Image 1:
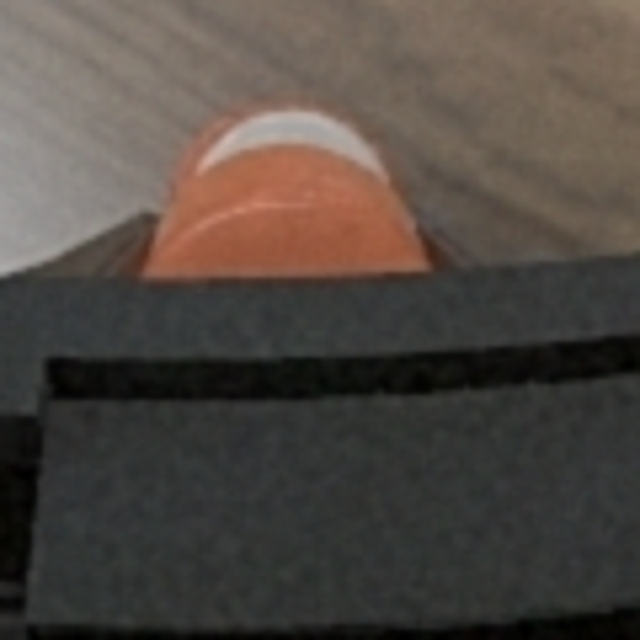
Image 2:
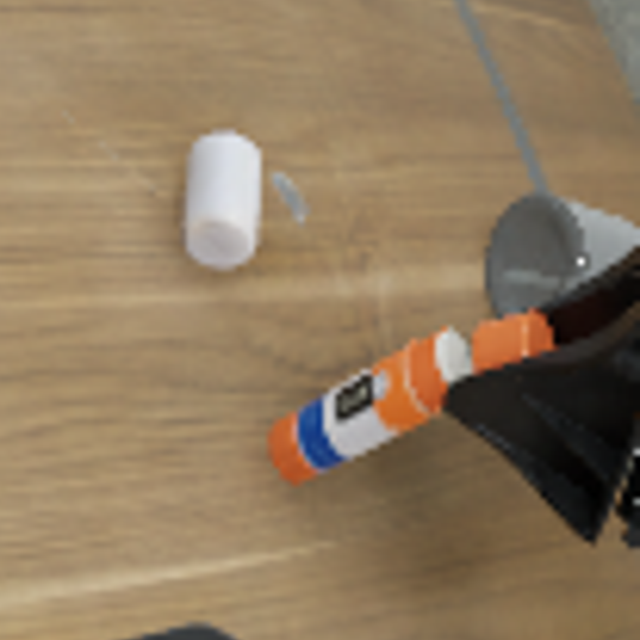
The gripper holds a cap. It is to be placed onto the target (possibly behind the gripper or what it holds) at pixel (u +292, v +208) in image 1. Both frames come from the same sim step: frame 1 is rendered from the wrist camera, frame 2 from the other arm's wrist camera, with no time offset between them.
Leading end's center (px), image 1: (286,269)
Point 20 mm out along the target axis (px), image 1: (306,203)
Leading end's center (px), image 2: (488,363)
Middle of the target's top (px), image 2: (458,359)
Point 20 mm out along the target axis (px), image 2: (496,336)
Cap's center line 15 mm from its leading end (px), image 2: (521,355)

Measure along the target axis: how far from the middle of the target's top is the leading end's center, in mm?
Hard to tell at this size: about 3 to 21 mm. A closer look would help.
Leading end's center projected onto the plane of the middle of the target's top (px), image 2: (465,376)
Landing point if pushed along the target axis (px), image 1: (279,267)

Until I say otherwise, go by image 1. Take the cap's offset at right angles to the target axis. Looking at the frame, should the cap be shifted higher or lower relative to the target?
Higher

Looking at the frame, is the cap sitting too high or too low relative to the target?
Too low

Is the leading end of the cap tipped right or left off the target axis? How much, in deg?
4° right

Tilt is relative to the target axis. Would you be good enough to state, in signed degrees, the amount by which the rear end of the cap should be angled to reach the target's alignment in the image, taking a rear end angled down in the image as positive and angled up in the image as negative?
-13°

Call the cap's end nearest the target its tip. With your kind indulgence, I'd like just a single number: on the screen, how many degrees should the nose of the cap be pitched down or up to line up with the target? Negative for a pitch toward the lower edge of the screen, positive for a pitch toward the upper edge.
-13°

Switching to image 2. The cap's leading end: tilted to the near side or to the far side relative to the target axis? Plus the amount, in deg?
1° to the near side

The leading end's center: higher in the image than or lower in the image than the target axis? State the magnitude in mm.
6.8 mm lower

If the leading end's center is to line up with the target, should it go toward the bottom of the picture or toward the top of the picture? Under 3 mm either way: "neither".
Up
